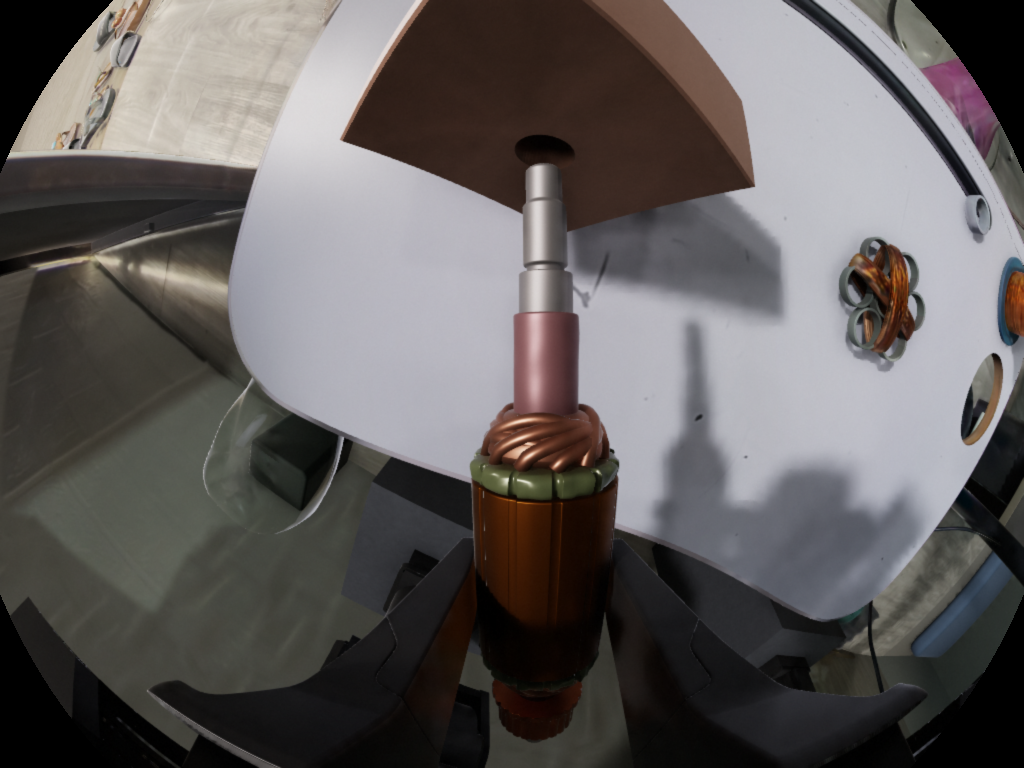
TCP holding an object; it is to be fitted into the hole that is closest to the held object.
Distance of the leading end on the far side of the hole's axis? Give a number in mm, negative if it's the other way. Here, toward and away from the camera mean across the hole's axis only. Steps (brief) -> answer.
Leading end at (543, 169), hole at (544, 153)
Gap along the axis ≈ 8.1 mm
Pushed straight in, it lands at (547, 142)
Its miss has a component of 11.4 px towards the camera
Scale that way ≈ 2.42 px/mm
Offset = 11.4 / 2.42 = 4.7 mm
So: -4.7
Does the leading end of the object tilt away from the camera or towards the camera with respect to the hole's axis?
Towards
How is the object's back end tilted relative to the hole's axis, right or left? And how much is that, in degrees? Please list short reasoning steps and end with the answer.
Leading end at (543, 169)
50 mm back along its center line: (545, 395)
If it were straight, that would be at (507, 394)
The difference has a component of 39.7 px right
At about 4.97 px/mm, that's 39.7 / 4.97 = 8.0 mm
Its back end leans asin(8.0 / 50) = 9° that way, so its leading end points left
So: Right, 9°
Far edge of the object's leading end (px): (541, 176)
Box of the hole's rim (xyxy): [514, 134, 575, 169]
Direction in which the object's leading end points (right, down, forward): [0.00, -1.00, -0.10]
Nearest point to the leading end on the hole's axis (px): (540, 179)
